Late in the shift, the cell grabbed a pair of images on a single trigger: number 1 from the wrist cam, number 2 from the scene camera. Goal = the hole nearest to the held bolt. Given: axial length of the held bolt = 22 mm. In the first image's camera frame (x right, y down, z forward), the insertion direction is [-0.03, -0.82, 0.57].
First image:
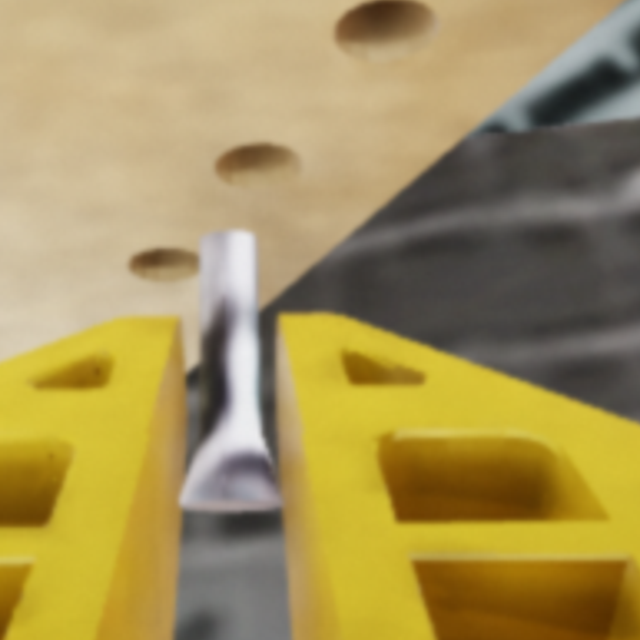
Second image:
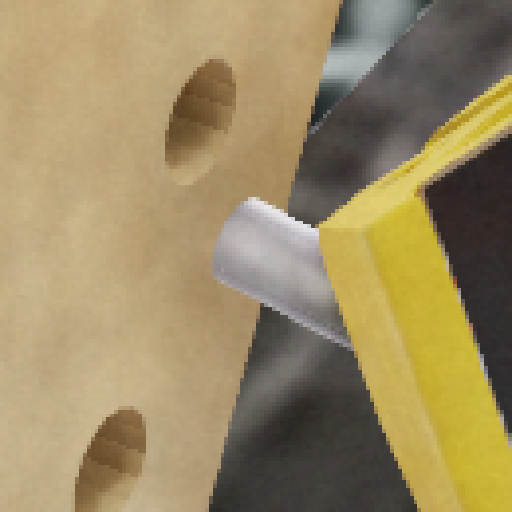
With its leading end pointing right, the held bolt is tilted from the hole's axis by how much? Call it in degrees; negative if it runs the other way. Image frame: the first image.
1
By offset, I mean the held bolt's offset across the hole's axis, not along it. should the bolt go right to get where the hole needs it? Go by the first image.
yes
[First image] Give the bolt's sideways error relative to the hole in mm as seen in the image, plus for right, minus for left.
-2.9 mm
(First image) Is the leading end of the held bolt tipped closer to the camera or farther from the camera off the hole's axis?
Closer
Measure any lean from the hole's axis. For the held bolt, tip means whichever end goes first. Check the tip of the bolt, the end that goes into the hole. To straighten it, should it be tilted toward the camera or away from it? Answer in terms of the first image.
Away from it
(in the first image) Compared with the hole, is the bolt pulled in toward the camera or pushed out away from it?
Pushed out
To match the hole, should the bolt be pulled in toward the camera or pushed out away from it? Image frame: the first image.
Pulled in
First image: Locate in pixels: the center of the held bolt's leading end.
[228, 239]
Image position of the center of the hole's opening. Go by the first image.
[258, 166]
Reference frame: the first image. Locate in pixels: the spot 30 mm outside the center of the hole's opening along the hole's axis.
[274, 531]
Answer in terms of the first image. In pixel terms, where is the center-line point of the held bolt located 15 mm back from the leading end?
[229, 415]
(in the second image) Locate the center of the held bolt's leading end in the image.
[235, 238]
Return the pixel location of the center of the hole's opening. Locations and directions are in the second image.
[201, 121]
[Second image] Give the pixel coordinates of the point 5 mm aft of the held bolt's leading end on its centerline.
[306, 275]
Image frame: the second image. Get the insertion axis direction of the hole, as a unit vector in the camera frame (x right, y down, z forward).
[-0.86, -0.26, 0.44]
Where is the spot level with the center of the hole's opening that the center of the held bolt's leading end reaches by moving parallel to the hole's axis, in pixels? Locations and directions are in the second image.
[173, 216]
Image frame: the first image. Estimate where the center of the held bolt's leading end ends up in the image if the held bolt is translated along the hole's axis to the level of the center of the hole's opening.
[226, 195]
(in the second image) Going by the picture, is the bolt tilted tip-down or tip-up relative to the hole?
tip-up
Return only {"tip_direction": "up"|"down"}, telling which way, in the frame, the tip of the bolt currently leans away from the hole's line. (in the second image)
{"tip_direction": "up"}
